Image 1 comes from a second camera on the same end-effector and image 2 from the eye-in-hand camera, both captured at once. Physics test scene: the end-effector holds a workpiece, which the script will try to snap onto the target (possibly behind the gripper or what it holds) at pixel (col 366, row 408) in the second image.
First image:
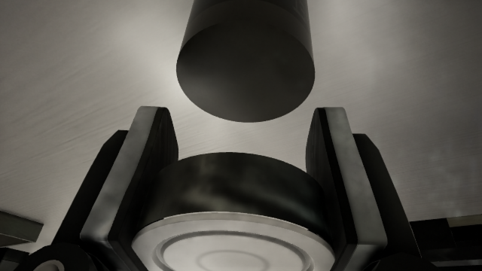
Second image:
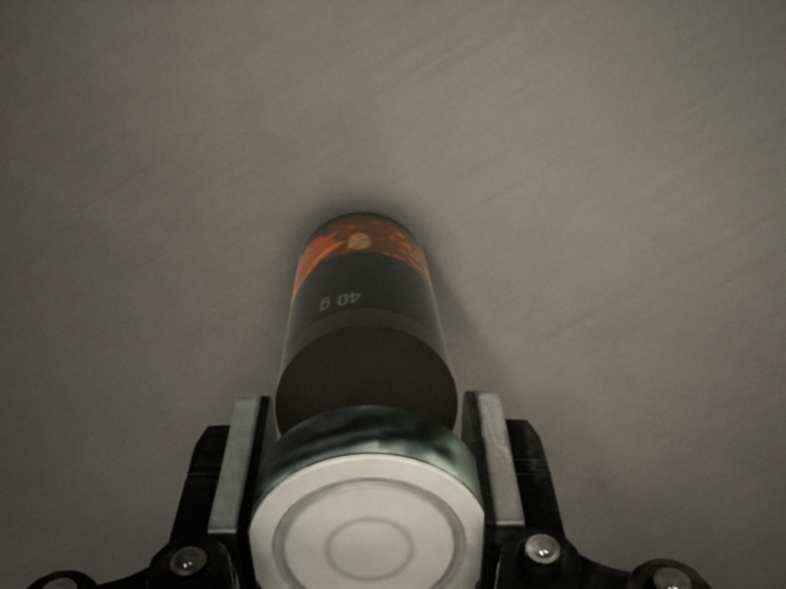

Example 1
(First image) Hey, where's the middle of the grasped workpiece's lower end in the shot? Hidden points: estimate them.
[236, 207]

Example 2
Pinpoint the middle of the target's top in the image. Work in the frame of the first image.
[244, 81]

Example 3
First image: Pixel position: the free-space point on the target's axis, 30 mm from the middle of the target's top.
[237, 172]

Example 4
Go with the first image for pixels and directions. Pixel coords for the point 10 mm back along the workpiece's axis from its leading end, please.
[233, 251]

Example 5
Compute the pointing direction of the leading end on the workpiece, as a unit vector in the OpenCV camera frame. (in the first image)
[0.06, -0.73, 0.68]

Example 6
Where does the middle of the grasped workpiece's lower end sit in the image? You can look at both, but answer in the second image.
[368, 495]

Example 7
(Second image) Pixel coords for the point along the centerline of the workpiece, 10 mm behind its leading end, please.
[369, 537]

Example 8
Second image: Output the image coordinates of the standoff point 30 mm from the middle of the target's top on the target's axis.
[369, 488]

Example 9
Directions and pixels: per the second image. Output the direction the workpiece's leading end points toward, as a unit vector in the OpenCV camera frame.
[-0.03, -0.51, 0.86]

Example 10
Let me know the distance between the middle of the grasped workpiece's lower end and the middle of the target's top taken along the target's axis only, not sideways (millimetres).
37.3

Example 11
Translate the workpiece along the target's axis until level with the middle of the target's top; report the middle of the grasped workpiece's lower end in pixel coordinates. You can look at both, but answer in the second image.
[365, 394]

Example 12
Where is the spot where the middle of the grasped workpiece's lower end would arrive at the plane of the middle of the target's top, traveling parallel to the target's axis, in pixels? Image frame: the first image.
[245, 89]

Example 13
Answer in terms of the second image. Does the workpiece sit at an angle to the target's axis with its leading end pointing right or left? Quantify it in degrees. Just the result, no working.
1° right

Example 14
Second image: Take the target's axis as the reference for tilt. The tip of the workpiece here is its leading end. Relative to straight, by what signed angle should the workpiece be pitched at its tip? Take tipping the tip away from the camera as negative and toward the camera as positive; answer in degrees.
-8°

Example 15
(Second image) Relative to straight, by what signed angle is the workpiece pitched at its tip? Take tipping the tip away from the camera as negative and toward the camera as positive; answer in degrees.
+8°

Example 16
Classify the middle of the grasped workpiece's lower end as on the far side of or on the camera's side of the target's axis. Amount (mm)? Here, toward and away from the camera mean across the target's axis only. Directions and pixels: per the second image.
3.5 mm to the camera's side

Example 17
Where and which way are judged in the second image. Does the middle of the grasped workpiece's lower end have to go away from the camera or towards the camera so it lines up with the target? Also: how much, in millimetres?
3.5 mm away
